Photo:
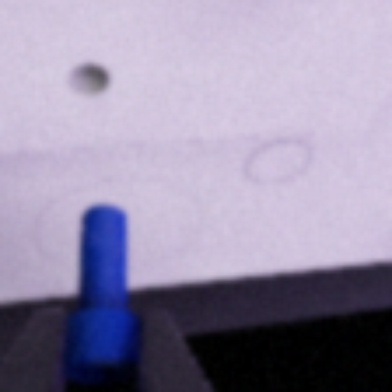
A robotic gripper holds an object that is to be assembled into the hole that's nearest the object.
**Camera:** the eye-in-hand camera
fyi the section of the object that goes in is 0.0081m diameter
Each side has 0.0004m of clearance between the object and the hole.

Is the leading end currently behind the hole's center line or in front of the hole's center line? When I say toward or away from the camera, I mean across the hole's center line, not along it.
in front
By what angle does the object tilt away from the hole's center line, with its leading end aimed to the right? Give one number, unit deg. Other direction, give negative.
6.8
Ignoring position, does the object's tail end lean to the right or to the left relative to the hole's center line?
left
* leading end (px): (104,217)
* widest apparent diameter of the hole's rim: 41 px
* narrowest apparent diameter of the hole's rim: 31 px
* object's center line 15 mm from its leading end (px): (103,292)
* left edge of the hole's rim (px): (68,83)
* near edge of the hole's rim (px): (86,64)
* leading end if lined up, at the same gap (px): (107,224)
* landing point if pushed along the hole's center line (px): (86,73)
